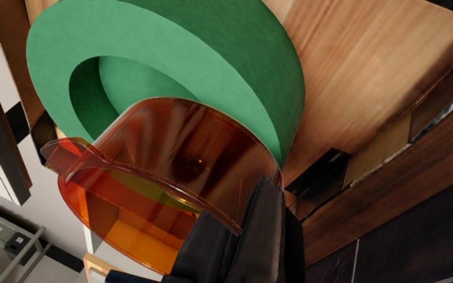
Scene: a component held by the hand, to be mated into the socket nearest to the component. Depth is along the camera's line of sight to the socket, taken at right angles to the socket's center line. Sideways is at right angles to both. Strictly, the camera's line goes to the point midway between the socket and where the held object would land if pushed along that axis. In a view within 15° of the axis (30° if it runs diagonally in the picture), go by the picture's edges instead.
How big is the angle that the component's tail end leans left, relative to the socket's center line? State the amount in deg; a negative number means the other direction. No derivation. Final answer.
-1
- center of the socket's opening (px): x=147, y=134
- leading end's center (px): x=199, y=163
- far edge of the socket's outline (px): x=129, y=170
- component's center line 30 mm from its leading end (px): x=168, y=219
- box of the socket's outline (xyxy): [68, 56, 230, 191]
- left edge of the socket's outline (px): x=68, y=83
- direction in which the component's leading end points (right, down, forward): [0.36, -0.69, 0.63]
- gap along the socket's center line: 2.2 mm
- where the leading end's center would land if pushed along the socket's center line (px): x=201, y=160
